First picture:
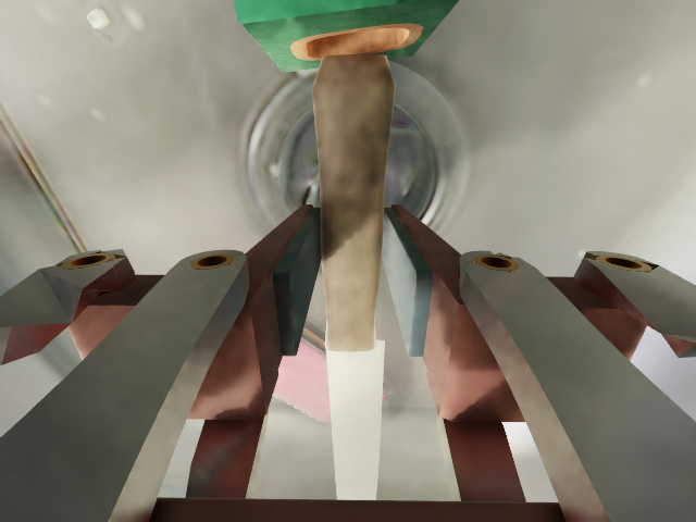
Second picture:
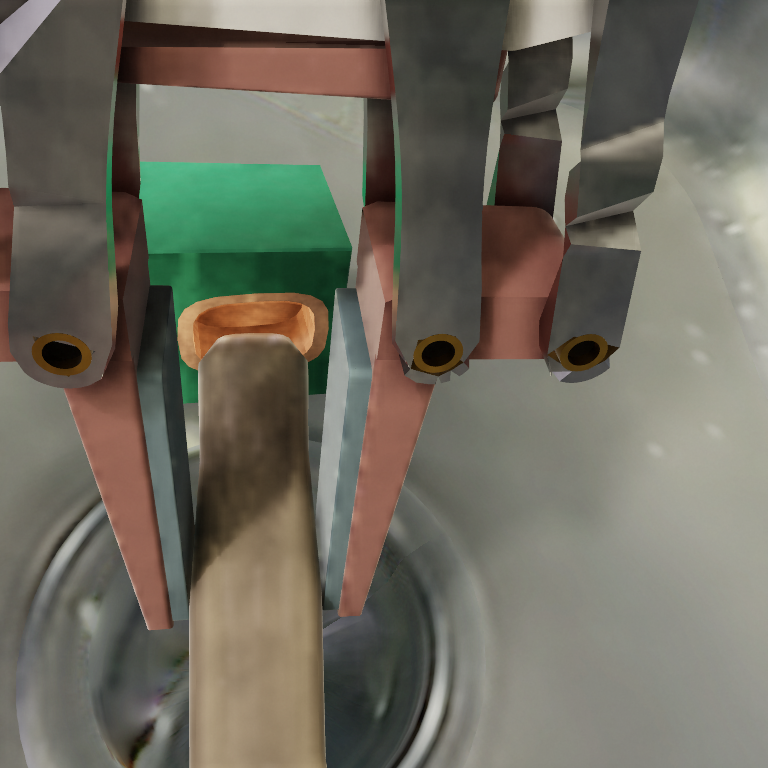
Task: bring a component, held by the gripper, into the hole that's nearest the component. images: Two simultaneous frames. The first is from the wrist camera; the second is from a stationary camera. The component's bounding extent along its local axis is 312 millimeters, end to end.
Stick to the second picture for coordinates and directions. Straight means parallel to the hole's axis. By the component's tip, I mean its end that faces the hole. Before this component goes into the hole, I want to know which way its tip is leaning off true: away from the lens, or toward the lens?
Toward the lens

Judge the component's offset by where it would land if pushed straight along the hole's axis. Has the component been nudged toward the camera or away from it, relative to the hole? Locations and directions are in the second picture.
Away from it

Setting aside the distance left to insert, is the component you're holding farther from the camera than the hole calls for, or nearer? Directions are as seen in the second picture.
Farther

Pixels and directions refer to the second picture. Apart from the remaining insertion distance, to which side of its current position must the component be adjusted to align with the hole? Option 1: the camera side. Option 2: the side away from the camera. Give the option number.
1

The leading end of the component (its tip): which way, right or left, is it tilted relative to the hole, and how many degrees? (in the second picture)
Right, 6.8°

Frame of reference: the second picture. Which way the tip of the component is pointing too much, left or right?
It points too much to the right.

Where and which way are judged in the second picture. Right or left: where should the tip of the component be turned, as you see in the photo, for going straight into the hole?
left

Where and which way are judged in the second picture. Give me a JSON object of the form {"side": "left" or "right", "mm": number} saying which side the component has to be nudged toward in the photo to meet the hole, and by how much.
{"side": "right", "mm": 1}
